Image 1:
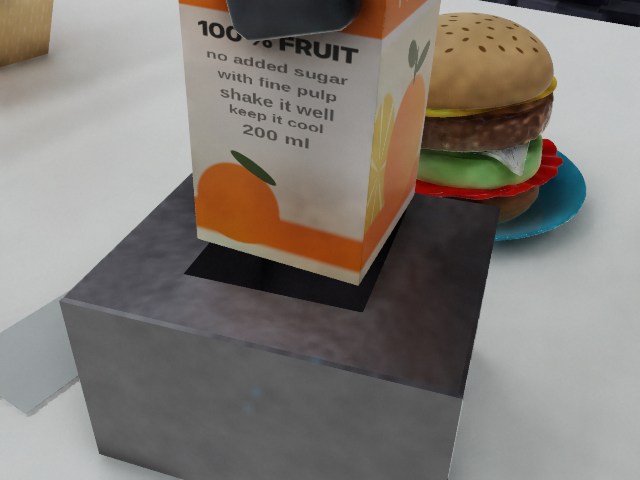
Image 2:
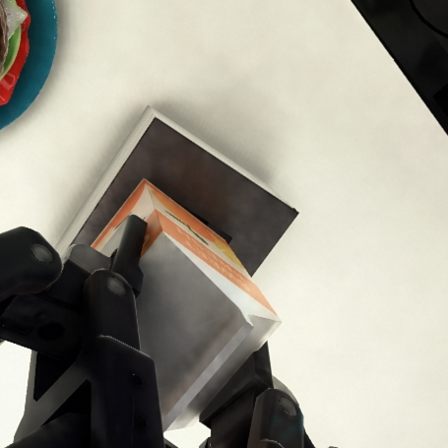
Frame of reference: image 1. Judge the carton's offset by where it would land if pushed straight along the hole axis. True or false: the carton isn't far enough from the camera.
False

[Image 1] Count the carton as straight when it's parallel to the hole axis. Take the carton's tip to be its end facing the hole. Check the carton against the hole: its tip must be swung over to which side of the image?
Right

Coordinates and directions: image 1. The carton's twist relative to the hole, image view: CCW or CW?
CW

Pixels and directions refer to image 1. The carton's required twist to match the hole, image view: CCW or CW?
CCW

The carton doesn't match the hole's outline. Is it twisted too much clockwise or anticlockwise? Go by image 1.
clockwise

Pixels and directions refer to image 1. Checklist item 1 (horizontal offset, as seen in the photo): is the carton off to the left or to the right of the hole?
Right
